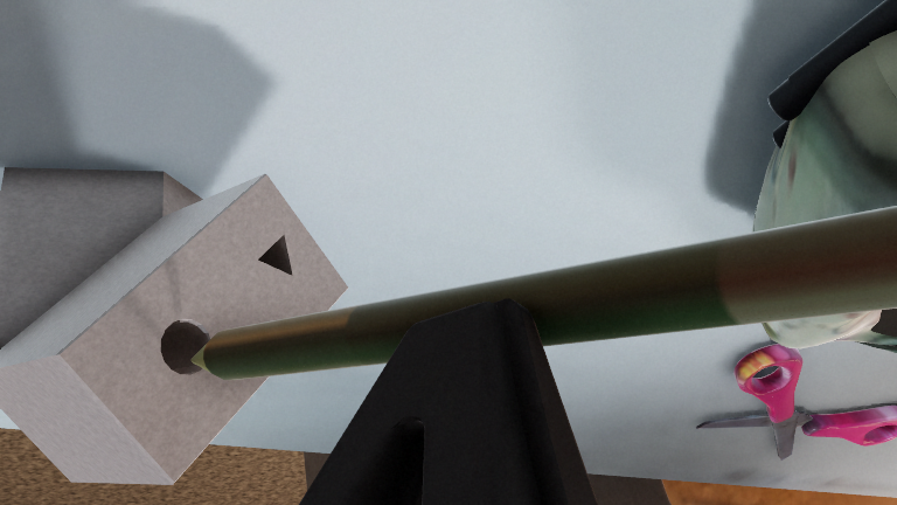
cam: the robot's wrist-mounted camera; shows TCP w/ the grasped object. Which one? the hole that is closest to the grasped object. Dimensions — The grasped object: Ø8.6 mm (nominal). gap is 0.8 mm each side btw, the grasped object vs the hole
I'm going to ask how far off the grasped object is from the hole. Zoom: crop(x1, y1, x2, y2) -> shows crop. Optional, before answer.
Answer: crop(120, 250, 310, 440)
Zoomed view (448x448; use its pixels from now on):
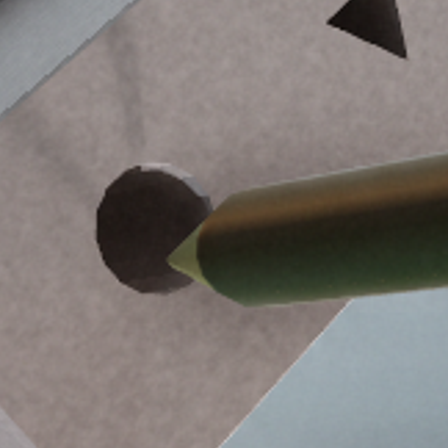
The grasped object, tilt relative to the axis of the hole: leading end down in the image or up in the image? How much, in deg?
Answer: Up, 1°
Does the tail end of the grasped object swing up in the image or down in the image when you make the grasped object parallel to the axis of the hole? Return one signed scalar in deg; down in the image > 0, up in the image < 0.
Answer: -1
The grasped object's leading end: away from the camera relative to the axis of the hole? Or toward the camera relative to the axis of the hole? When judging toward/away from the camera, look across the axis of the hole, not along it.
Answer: Toward
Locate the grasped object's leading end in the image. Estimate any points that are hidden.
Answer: (172,260)
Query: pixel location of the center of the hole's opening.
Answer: (157,228)
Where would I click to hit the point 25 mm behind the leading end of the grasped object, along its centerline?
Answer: (362,232)
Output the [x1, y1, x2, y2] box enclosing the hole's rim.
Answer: [95, 163, 216, 294]
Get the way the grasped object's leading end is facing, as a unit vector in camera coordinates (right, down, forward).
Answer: [-0.72, 0.16, 0.68]
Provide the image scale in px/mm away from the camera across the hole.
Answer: 11.9
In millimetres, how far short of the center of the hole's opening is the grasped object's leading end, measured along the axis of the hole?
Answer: 2.5 mm
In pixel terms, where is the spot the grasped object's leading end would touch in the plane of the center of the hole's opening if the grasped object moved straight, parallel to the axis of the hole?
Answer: (155,262)
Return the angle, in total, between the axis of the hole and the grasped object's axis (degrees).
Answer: 1°
